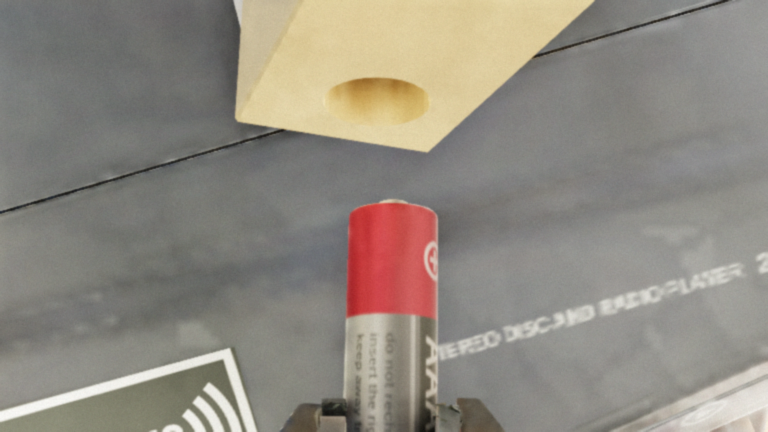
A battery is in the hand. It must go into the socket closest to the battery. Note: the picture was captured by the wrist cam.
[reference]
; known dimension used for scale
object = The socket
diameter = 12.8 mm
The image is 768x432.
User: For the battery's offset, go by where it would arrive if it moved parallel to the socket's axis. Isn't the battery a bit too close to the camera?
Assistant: No

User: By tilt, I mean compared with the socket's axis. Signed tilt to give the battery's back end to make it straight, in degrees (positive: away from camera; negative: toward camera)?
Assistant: -3.6°

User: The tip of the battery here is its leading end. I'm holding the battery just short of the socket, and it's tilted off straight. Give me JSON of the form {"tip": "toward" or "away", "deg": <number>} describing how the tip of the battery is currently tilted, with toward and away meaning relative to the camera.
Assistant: {"tip": "toward", "deg": 3.6}

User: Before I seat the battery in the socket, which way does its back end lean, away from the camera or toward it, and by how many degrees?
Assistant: Away from the camera, by 3.6 degrees.

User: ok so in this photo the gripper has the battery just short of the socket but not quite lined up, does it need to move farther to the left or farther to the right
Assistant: farther to the left

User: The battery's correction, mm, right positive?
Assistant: -2 mm
